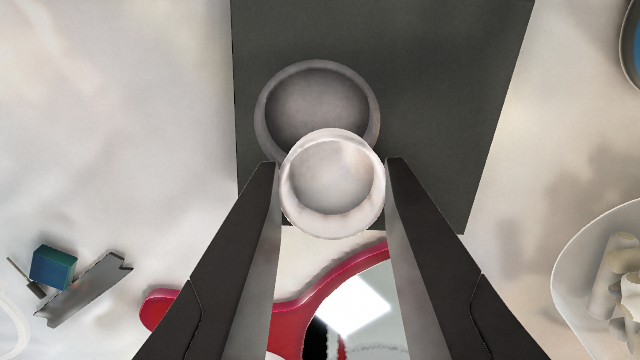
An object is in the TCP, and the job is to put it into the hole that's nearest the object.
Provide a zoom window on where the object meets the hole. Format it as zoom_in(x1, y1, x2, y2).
zoom_in(210, 30, 500, 320)
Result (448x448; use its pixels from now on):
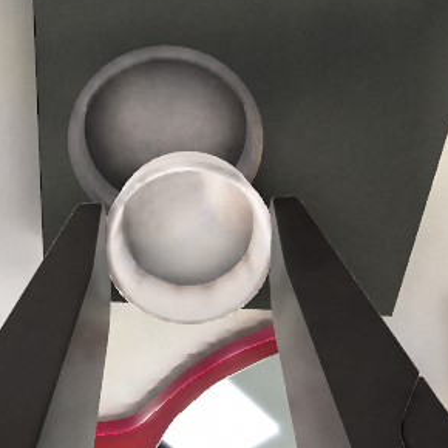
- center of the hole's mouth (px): [165, 146]
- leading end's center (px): [187, 222]
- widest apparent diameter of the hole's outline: 175 px
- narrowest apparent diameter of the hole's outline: 167 px
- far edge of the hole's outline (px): [170, 224]
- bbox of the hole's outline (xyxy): [78, 56, 253, 224]
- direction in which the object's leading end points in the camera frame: [0.01, -0.30, 0.95]
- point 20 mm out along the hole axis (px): [165, 188]
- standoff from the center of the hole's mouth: 6.9 mm
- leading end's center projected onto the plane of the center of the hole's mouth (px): [186, 207]
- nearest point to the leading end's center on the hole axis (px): [165, 159]
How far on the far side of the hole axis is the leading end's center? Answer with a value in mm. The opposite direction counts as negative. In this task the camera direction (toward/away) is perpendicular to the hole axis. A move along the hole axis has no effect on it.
12.8
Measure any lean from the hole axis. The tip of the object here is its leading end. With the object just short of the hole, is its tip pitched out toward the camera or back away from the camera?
Back away from the camera
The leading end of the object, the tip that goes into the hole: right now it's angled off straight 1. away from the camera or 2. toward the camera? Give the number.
1
